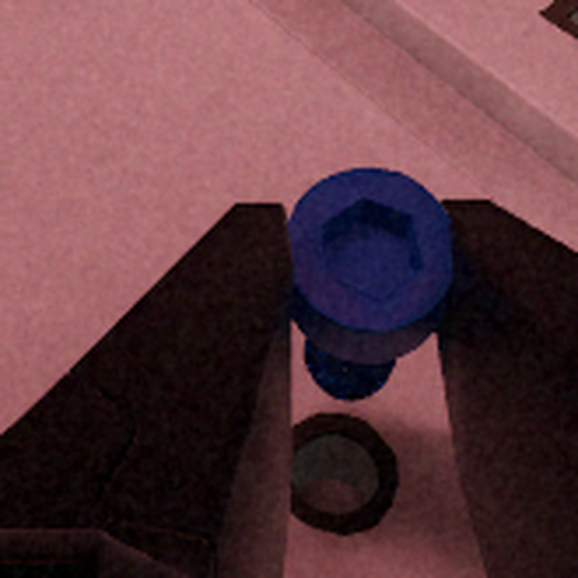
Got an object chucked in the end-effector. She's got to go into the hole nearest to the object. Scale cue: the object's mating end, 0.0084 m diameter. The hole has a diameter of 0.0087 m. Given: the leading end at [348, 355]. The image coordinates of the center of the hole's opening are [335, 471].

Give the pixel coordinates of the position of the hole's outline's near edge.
[328, 513]
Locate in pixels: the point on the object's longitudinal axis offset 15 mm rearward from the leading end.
[359, 303]
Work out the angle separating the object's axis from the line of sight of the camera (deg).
16
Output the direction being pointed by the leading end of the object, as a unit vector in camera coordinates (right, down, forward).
[-0.02, 0.54, 0.84]
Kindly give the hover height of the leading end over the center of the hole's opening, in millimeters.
19.9
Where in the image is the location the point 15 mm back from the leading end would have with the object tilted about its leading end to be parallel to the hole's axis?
[364, 255]
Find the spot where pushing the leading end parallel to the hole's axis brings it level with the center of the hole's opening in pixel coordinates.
[330, 466]
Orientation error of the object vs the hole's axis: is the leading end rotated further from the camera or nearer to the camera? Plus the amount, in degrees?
17° further
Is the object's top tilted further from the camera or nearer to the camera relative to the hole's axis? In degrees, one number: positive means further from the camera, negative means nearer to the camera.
-17
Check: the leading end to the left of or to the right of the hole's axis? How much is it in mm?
0.5 mm left
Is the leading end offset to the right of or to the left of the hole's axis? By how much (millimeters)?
0.5 mm left
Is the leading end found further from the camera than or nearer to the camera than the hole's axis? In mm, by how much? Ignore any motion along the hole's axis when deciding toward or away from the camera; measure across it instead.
0.5 mm further
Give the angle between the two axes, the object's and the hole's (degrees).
17
